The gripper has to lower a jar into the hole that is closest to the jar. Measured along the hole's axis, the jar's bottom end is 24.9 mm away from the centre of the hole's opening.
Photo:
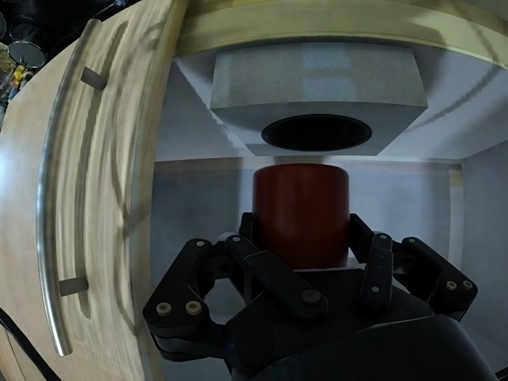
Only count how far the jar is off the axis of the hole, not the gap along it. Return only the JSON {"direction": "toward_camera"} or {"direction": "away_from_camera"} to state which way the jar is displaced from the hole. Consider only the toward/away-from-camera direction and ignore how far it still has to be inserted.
{"direction": "away_from_camera"}
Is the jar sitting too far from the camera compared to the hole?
Yes
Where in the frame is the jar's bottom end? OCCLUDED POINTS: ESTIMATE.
[300, 172]
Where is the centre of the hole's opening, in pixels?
[316, 137]
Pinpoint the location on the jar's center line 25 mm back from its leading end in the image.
[300, 205]
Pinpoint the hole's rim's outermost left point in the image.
[267, 138]
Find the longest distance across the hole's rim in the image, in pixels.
99
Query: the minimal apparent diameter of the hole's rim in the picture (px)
34
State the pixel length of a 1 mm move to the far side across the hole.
0.4
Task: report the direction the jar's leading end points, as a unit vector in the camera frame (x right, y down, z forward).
[0.02, -1.00, 0.09]
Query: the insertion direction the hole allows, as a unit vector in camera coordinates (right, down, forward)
[0.03, -1.00, 0.10]
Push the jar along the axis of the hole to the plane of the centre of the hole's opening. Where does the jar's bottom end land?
[300, 140]
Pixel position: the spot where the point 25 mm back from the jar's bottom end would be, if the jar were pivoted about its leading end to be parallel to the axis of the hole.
[300, 205]
